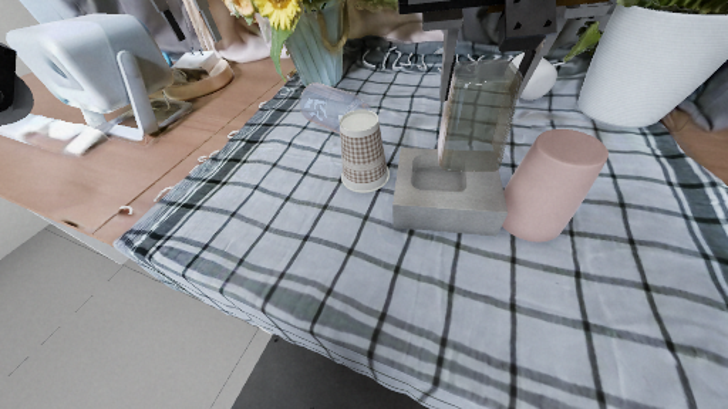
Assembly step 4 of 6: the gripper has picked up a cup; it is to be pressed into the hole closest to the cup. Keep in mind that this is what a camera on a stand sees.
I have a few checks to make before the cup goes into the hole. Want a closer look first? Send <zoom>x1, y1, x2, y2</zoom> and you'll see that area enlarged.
<zoom>320, 20, 550, 250</zoom>
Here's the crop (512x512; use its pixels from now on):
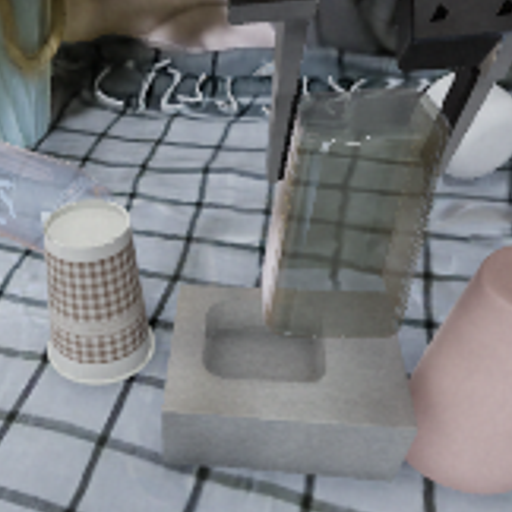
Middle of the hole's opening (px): (263, 338)
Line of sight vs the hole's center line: 48°
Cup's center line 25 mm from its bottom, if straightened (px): (337, 259)

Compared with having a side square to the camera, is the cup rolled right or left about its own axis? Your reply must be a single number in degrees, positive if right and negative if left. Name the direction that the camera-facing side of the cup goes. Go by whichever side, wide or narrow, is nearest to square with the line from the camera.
12

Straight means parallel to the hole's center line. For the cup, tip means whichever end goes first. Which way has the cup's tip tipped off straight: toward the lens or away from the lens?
Toward the lens, by 5°.

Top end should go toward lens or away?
toward
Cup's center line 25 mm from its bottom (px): (335, 257)
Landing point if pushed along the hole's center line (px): (315, 342)
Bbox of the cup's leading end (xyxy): [260, 268, 406, 340]
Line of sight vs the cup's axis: 57°
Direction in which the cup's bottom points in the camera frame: [0.09, 0.72, 0.69]
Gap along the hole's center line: 29.1 mm
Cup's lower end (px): (326, 300)
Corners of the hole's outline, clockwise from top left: (207, 299), (320, 304), (328, 384), (201, 376)
